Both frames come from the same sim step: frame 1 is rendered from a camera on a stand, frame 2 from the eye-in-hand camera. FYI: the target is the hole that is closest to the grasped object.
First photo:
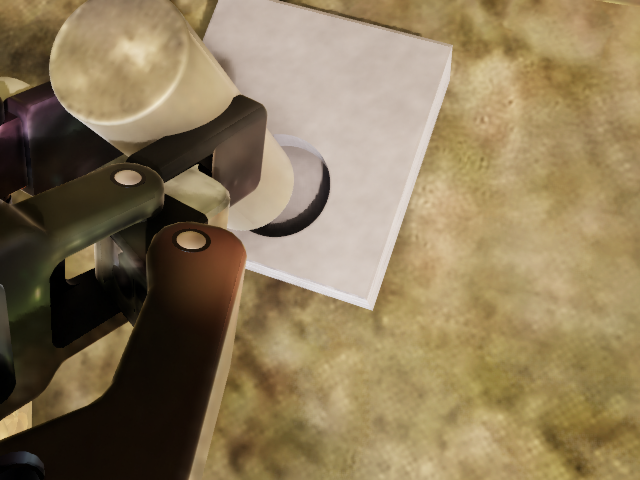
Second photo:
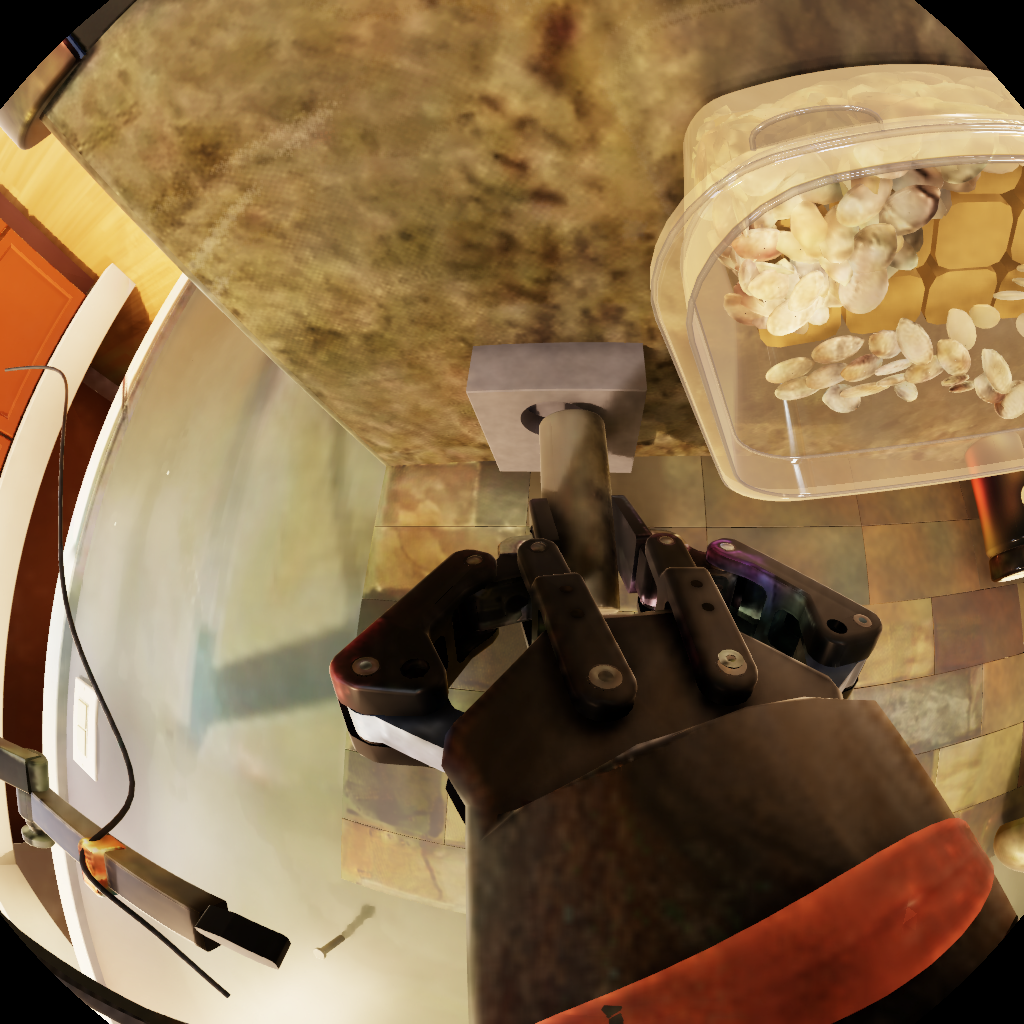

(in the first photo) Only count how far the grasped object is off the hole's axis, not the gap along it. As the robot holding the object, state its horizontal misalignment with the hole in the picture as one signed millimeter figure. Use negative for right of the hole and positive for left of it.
+7.7 mm

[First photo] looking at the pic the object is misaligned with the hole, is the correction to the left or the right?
to the right

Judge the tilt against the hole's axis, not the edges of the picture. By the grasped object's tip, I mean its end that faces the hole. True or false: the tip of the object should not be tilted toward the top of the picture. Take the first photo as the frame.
False

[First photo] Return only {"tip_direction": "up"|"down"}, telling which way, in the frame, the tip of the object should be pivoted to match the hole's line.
{"tip_direction": "up"}

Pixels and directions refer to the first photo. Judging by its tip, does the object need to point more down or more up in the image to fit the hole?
up

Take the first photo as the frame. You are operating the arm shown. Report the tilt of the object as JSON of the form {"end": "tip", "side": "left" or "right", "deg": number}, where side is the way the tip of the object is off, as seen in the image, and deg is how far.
{"end": "tip", "side": "right", "deg": 5}

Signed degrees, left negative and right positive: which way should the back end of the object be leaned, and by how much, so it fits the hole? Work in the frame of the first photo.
+5°

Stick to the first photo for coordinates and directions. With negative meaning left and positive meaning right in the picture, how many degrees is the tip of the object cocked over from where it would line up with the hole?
5°
